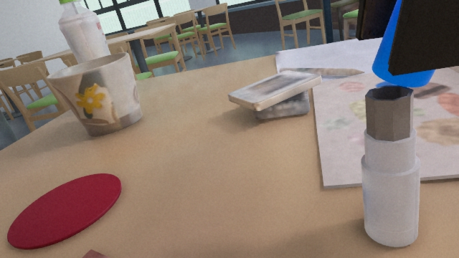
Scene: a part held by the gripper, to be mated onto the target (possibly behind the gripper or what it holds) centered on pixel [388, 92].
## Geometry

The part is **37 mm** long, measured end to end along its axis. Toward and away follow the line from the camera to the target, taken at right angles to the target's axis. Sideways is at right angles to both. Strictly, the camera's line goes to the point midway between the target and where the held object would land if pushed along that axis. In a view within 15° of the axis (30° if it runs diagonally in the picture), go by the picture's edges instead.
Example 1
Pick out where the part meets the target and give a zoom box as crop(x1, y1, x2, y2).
crop(329, 40, 459, 170)
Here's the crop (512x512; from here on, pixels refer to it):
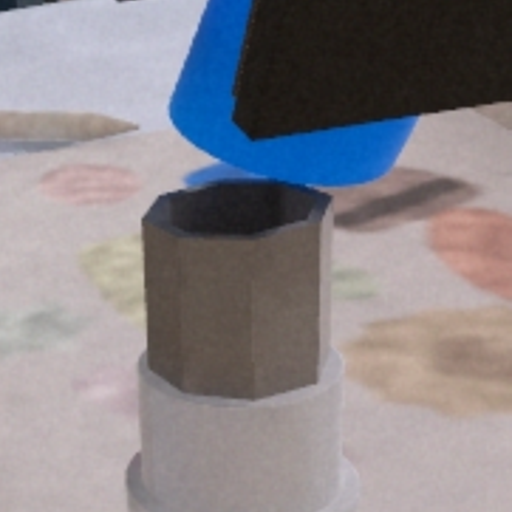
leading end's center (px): [277, 132]
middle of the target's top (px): [235, 207]
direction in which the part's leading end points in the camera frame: [-0.04, 0.77, 0.64]
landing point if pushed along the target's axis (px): [277, 171]
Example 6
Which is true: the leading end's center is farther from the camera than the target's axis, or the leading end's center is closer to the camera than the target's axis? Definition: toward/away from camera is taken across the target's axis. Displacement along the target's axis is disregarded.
farther
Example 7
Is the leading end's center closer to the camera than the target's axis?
no
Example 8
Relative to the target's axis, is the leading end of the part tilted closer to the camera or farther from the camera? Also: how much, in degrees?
farther, 7°
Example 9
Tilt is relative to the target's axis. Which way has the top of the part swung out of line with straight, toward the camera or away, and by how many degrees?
Toward the camera, 7°
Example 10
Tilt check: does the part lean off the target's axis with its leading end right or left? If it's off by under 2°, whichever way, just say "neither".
left
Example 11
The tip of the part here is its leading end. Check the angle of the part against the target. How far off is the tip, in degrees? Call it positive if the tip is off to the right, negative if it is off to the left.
-20°
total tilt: 21°
